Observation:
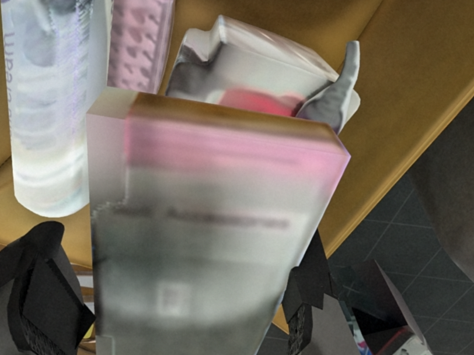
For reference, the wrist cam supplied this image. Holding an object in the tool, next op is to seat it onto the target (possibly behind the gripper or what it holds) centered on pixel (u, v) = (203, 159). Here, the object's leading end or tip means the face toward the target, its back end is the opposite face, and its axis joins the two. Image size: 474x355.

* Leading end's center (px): [189, 251]
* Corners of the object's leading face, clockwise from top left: [106, 86], [329, 119], [237, 346], [105, 330]
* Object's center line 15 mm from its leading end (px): [187, 283]
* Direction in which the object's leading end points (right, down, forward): [0.04, -0.51, 0.86]
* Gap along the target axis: 63.6 mm
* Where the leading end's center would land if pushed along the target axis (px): [196, 164]
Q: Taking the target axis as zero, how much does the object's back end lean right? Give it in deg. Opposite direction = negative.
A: 0
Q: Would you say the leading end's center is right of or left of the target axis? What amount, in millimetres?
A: Left, 4.2 mm
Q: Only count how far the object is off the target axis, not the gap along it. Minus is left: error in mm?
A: -4.2 mm
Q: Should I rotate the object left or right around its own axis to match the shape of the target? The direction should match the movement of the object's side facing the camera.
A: Right
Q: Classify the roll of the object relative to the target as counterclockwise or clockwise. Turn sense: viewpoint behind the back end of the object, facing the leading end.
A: Counterclockwise
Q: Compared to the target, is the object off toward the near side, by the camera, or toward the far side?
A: Toward the far side, 3.9 mm.
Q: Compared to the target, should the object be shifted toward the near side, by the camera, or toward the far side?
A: Toward the near side, 3.9 mm.
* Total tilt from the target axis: 0°
